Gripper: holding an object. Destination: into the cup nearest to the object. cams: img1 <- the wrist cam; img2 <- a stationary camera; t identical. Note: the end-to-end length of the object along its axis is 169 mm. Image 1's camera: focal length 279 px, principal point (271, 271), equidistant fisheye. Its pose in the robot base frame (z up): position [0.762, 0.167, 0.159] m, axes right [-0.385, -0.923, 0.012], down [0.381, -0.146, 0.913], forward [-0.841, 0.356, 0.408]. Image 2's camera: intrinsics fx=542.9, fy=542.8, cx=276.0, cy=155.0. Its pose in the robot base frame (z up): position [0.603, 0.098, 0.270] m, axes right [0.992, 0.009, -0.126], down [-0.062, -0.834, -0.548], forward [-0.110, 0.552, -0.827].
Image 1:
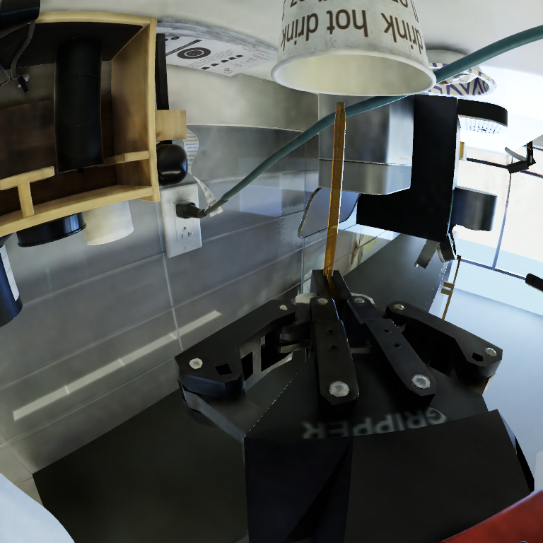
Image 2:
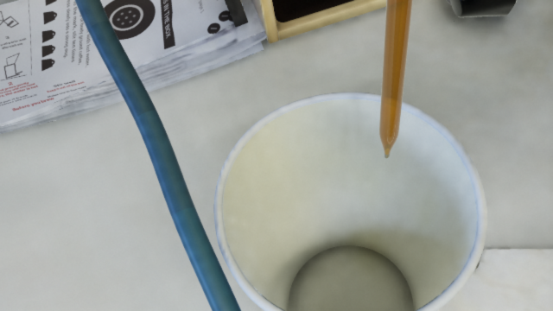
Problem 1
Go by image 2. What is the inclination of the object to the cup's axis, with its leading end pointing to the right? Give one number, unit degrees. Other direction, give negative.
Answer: 0
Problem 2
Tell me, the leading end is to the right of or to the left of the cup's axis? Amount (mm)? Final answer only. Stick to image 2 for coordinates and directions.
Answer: right, 13 mm
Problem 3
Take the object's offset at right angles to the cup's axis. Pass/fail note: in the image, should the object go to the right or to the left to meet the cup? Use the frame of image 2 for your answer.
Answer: To the left
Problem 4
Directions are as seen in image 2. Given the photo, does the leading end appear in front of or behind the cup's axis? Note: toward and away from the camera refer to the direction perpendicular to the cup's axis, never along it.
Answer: behind
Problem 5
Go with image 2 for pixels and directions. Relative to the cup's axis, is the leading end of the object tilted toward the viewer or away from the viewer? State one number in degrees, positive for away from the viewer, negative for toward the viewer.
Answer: -2
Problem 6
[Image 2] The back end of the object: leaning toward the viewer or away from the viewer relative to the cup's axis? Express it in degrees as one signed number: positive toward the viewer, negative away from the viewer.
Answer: -2
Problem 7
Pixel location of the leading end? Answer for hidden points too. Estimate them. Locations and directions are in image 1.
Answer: (340, 102)
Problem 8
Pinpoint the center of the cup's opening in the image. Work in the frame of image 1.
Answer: (353, 79)
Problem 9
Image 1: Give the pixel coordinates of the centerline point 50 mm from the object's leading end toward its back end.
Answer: (335, 197)
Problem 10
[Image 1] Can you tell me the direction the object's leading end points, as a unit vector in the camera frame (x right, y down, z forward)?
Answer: [0.02, -0.91, -0.41]
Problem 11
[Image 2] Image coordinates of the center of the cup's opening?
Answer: (344, 196)
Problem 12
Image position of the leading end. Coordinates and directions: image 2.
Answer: (387, 153)
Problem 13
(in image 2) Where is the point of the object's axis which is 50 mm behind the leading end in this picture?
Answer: (397, 26)
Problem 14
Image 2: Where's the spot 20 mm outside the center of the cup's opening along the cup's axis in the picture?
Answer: (343, 163)
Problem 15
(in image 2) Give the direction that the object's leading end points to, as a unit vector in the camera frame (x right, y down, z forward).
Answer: [0.12, 0.58, 0.81]
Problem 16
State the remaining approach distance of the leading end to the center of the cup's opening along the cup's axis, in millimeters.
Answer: 16 mm
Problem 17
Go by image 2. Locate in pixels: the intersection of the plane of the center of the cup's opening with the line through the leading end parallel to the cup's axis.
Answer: (385, 180)
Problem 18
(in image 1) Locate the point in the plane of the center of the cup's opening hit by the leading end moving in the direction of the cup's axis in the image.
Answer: (340, 72)
